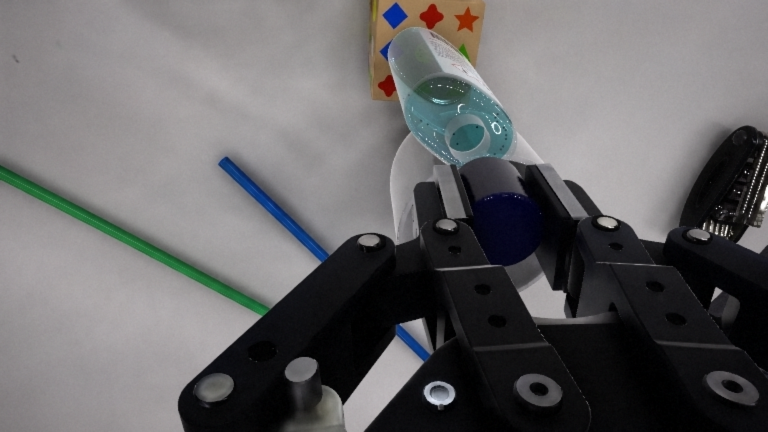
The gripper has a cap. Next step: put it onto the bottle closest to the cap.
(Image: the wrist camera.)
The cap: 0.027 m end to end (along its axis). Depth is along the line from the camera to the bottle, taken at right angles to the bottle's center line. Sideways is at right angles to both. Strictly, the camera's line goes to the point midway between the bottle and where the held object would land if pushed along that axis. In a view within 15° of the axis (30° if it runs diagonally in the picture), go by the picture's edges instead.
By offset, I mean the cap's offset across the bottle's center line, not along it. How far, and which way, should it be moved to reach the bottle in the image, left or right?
2.9 mm right

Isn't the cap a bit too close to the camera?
No

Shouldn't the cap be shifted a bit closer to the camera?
Yes

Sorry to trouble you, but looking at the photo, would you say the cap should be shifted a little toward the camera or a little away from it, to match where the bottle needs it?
toward

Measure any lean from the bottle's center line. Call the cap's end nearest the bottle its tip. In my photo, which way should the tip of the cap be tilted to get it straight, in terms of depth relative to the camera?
Toward the camera

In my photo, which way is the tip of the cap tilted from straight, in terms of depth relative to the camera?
Away from the camera

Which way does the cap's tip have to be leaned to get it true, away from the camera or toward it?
Toward

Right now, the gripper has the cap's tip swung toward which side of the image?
Right

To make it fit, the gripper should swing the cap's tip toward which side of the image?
Left

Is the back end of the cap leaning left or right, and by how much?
Left, 1.8°
